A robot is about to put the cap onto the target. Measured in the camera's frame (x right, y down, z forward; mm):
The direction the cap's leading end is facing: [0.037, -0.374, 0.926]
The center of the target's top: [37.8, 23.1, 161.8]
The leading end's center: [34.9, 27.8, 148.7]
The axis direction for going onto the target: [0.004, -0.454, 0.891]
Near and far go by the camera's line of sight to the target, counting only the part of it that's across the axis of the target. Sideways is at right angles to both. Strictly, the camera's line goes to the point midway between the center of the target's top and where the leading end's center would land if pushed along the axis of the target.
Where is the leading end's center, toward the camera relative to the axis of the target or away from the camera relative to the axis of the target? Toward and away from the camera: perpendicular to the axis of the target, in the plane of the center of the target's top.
Toward
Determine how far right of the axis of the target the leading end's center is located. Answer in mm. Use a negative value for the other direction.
-2.1
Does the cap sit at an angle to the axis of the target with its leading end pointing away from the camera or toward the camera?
Away
